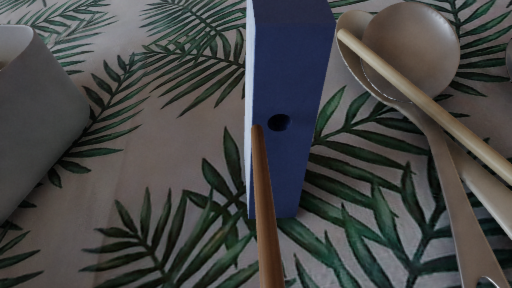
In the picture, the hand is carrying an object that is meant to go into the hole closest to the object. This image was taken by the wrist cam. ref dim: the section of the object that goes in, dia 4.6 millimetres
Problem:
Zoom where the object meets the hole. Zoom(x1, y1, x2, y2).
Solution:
zoom(200, 80, 310, 190)
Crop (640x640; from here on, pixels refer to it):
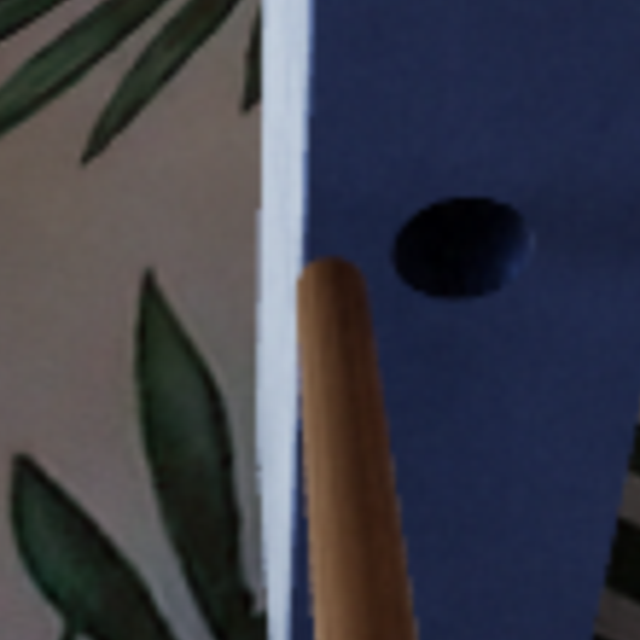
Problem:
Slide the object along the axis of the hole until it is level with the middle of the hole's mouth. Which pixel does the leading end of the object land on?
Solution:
(324, 227)
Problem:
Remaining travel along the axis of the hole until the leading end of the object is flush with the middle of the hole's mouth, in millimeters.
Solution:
3.4 mm
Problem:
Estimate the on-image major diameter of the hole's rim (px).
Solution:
143 px
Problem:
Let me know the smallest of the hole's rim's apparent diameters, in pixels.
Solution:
102 px
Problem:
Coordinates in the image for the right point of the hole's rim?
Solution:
(534, 240)
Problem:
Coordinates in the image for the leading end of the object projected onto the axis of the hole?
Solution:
(470, 295)
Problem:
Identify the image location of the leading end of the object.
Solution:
(329, 273)
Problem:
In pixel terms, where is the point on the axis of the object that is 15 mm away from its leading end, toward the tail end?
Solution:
(353, 507)
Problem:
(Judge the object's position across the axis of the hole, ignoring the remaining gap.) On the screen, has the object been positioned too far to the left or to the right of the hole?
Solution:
It has been positioned too far to the left.
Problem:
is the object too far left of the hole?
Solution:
yes
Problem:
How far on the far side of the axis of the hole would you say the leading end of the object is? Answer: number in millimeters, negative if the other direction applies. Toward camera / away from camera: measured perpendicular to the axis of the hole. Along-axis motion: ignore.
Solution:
-2.9
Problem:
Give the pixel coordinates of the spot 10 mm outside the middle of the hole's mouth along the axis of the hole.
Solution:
(485, 391)
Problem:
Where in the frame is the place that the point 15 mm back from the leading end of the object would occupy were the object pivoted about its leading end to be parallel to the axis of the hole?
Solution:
(352, 505)
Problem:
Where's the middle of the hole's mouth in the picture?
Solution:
(463, 249)
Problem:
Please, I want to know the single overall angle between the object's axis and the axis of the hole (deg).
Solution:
0 deg
